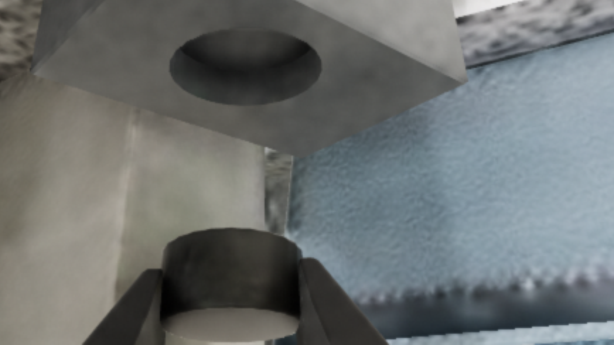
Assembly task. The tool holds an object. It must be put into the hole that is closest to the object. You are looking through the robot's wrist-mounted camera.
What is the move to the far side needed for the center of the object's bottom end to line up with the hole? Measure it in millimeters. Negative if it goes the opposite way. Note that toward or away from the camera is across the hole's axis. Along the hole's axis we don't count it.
-16.6
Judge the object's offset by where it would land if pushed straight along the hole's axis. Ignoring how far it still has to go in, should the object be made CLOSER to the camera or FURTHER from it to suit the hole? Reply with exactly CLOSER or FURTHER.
CLOSER
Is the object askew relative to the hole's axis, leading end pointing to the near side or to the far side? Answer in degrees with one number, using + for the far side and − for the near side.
+5
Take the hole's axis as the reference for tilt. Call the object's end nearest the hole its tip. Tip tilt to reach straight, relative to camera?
5° toward the camera.
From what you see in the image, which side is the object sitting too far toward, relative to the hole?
The left
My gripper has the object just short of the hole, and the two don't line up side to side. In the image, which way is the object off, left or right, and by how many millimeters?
Left, 2.5 mm
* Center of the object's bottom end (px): [232, 252]
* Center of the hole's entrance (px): [245, 70]
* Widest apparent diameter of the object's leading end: 141 px
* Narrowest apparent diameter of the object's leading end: 50 px
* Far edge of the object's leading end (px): [232, 274]
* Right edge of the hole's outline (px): [321, 70]
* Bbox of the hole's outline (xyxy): [169, 27, 321, 105]
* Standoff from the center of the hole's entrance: 28.5 mm
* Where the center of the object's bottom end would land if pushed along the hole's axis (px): [232, 112]
